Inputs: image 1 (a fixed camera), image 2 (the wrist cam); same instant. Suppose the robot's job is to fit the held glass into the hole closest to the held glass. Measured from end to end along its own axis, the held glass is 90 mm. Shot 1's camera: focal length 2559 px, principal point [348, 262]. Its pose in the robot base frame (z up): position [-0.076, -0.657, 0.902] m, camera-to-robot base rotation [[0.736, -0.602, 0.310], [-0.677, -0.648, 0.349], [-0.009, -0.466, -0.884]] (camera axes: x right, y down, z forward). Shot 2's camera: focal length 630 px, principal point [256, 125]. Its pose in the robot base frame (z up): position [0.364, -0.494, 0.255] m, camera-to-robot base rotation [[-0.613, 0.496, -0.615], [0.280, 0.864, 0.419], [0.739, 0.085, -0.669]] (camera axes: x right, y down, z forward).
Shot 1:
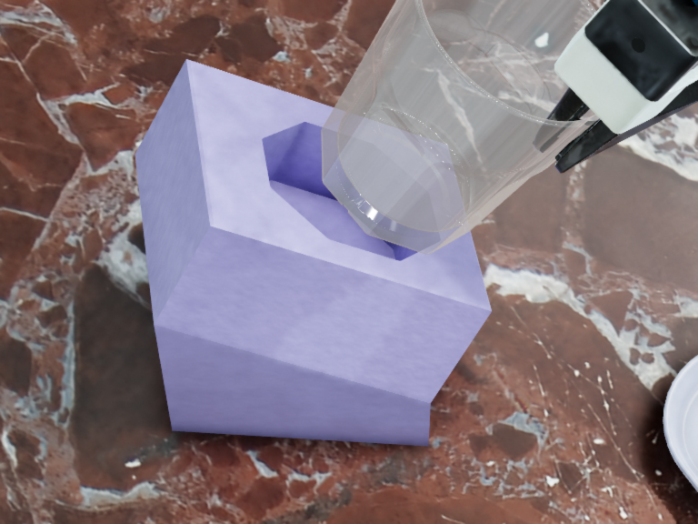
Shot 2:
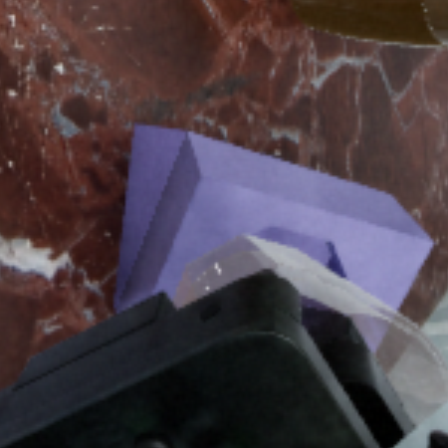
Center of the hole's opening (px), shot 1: [351, 189]
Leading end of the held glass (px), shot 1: [393, 183]
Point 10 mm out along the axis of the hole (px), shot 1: [363, 169]
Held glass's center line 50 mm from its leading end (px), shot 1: [461, 99]
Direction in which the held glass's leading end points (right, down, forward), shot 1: [-0.47, 0.57, 0.67]
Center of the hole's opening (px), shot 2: [270, 302]
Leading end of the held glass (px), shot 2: [243, 309]
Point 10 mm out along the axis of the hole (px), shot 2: [275, 317]
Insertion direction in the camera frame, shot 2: [-0.22, -0.35, 0.91]
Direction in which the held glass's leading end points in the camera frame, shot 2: [-0.28, -0.15, 0.95]
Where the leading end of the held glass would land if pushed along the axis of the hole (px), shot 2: [240, 298]
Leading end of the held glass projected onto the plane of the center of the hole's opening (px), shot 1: [384, 198]
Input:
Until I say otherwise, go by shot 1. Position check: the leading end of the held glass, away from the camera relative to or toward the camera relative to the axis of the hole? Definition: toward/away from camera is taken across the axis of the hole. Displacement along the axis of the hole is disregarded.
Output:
Away
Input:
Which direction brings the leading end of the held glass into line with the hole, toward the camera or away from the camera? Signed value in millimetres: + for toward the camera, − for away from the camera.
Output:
+7.0
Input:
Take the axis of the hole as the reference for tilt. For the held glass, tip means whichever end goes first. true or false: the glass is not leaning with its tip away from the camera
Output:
false
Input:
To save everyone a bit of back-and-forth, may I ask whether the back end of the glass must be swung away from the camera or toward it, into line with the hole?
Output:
Away
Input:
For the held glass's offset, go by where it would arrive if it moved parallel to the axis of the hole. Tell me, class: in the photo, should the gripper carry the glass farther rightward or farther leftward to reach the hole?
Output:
It should carry it farther leftward.
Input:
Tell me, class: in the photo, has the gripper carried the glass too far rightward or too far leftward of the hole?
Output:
It has carried it too far rightward.
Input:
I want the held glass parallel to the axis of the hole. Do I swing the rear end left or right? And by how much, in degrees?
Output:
Left, 6°
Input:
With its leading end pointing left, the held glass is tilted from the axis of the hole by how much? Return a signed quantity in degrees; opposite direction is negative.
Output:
+6
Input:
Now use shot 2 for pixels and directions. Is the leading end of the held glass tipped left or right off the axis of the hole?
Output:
Left
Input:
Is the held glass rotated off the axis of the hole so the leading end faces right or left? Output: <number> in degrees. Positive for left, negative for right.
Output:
+7
